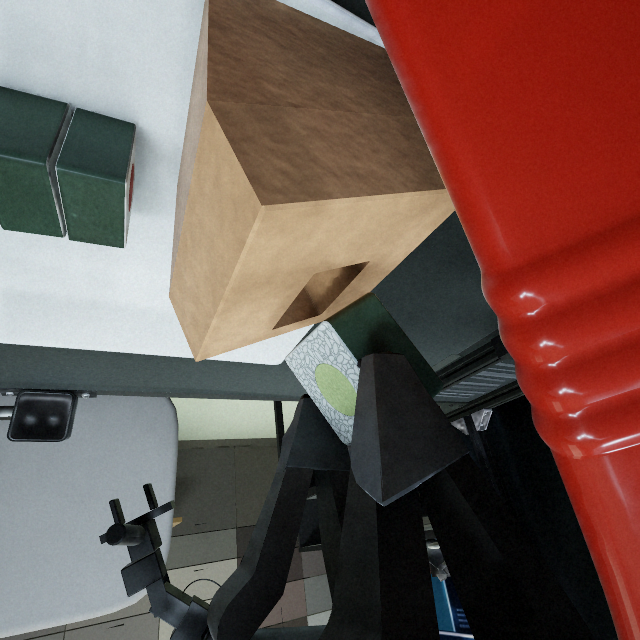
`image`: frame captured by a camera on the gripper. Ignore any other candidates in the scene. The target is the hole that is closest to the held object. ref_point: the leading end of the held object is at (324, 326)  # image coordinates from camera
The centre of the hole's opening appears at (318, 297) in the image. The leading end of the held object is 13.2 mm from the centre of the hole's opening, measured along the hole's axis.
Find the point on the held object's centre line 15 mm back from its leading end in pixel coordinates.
(351, 363)
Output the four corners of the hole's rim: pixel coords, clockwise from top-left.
(313, 273), (371, 260), (321, 314), (271, 330)
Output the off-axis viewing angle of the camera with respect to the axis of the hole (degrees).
73°
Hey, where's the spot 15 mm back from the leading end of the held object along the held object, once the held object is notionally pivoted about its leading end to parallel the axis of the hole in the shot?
(345, 367)
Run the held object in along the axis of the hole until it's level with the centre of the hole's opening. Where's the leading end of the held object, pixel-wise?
(306, 292)
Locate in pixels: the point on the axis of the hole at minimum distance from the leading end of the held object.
(334, 328)
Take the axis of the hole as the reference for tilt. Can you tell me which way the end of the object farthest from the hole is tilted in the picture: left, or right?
Right
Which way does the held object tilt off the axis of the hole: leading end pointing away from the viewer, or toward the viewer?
toward
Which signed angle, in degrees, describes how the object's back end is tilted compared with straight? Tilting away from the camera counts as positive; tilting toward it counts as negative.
+9°
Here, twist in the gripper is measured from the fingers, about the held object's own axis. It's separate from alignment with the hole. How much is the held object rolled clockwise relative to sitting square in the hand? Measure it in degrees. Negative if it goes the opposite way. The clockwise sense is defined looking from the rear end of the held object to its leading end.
-4
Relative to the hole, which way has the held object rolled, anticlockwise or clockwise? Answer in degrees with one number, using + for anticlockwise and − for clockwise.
+4
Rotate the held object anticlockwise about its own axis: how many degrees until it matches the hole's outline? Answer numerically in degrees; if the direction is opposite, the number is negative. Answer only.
-4
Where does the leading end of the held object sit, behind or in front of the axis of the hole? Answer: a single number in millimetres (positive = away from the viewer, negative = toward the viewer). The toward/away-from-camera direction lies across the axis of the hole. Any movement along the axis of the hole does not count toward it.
-11
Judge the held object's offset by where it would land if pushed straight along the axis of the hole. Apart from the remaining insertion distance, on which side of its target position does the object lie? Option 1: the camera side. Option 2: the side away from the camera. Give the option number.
1
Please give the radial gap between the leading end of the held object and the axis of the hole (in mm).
12 mm
